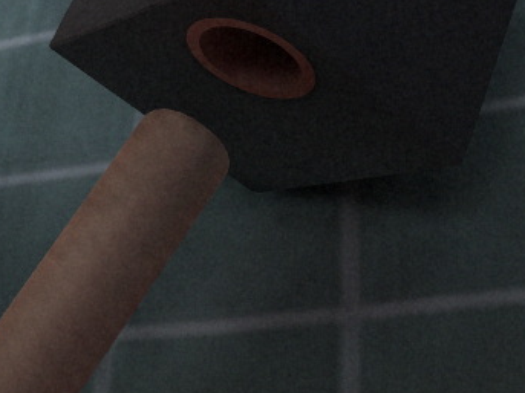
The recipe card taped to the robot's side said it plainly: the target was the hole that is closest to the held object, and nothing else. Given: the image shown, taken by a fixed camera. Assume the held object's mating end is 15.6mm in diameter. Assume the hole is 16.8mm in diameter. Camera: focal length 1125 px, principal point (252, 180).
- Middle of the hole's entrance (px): (250, 60)
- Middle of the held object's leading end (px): (195, 130)
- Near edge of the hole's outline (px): (261, 35)
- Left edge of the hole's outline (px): (199, 37)
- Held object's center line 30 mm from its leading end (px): (85, 291)
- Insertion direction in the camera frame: [0.35, -0.86, 0.38]
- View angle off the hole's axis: 62 degrees
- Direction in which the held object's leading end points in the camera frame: [0.53, -0.80, 0.27]
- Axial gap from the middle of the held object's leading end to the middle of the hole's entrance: 11 mm
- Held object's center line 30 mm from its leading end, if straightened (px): (118, 304)
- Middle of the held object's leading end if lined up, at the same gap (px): (224, 118)
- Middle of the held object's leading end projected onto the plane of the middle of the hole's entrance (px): (220, 74)
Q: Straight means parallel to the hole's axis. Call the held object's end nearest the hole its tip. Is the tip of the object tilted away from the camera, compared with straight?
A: No
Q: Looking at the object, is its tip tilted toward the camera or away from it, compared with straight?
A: toward
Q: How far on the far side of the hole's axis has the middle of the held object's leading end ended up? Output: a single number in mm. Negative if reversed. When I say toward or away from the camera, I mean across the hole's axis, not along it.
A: 9
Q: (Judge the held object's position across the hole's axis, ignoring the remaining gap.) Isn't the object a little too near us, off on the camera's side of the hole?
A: No
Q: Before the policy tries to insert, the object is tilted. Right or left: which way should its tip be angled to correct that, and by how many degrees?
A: Left, 10 degrees
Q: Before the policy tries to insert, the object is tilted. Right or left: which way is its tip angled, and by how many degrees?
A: Right, 10 degrees
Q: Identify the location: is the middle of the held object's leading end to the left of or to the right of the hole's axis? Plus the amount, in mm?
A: Left, 3 mm
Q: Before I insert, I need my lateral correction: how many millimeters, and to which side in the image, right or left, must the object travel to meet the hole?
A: 3 mm, right
